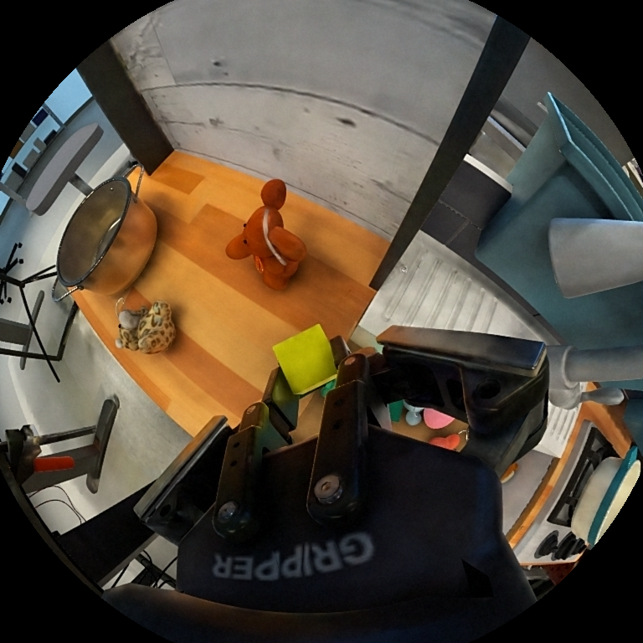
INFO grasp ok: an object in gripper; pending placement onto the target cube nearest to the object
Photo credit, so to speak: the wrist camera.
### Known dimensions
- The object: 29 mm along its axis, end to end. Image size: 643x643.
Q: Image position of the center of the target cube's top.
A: (306, 371)
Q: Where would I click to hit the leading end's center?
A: (312, 364)
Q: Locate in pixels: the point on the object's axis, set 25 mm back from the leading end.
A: (307, 359)
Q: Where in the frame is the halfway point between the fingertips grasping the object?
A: (312, 363)
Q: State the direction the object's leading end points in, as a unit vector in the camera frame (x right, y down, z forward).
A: [0.08, 0.29, 0.95]
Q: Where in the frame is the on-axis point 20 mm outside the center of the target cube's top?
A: (303, 372)
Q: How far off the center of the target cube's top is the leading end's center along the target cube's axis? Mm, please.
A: Can't tell exactly when looking along the axis: roughly 1 to 18 mm. A side view would settle it.
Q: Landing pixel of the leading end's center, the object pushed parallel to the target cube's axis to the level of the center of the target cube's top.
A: (313, 364)
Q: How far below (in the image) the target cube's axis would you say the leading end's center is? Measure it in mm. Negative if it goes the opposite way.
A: -4.2
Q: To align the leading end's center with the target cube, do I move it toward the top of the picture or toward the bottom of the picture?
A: Down
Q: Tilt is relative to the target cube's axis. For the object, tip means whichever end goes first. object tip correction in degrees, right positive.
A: -4
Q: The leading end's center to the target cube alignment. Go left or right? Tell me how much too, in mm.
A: Left, 4.6 mm
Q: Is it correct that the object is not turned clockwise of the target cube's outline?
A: No
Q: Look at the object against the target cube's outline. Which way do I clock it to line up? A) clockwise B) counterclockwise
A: B
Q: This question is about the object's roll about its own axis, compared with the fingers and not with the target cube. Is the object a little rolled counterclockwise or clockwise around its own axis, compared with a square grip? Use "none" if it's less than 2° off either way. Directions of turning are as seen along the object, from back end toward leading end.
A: none
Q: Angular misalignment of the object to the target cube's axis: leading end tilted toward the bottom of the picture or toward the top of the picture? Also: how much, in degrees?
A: Down, 7°
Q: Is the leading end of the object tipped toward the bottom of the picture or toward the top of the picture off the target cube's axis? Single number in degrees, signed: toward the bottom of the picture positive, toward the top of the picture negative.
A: 7
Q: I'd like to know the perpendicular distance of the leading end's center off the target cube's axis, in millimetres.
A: 6.2 mm
